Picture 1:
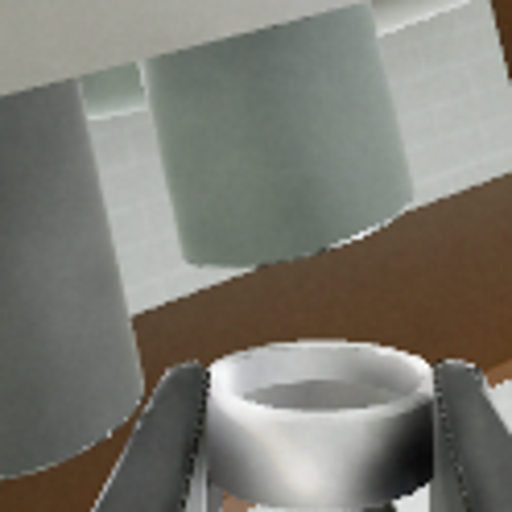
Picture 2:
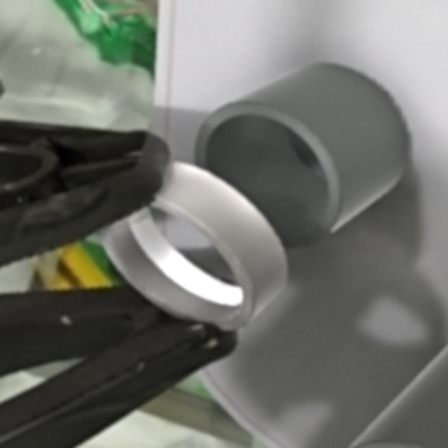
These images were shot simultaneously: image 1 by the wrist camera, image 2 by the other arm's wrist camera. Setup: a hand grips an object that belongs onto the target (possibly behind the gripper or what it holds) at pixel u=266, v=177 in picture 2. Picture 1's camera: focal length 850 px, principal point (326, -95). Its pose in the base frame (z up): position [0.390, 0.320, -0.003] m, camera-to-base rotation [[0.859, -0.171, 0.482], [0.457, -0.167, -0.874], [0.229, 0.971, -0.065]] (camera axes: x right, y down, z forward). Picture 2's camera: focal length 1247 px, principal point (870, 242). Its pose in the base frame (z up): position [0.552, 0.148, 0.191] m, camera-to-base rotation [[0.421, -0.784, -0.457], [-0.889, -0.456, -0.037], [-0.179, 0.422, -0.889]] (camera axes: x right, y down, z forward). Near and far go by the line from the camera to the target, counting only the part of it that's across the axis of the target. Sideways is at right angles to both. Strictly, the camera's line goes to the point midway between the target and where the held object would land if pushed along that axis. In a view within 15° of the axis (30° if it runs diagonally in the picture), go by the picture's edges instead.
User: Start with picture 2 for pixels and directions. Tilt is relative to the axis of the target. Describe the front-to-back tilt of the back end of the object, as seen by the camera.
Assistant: Leaning away from the camera
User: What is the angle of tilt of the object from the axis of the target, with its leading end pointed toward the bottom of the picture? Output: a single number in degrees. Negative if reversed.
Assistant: -7
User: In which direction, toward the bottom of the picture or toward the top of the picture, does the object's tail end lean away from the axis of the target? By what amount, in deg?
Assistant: 7 deg down
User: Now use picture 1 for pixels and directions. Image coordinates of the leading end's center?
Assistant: (320, 374)
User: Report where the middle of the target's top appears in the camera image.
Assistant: (299, 218)
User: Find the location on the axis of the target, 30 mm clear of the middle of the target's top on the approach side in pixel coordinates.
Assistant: (363, 500)
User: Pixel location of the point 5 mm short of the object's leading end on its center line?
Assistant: (320, 425)
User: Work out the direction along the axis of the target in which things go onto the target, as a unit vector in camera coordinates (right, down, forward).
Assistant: [-0.23, -0.97, 0.07]
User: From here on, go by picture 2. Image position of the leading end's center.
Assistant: (211, 231)
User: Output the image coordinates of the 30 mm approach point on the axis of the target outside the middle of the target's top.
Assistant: (137, 257)
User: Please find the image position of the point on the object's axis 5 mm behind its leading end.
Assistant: (188, 252)
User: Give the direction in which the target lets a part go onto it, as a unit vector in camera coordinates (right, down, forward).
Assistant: [0.18, -0.42, 0.89]
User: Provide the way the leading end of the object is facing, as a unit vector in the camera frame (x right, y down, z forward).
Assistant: [0.31, -0.61, 0.73]
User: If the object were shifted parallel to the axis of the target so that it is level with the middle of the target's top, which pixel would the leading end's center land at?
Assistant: (280, 187)
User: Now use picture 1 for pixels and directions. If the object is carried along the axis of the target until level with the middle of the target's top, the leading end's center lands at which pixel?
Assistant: (285, 216)
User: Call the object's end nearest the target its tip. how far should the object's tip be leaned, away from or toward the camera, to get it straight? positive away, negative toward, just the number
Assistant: -7°
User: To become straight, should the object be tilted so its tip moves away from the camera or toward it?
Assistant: It should be tilted so its tip moves toward the camera.
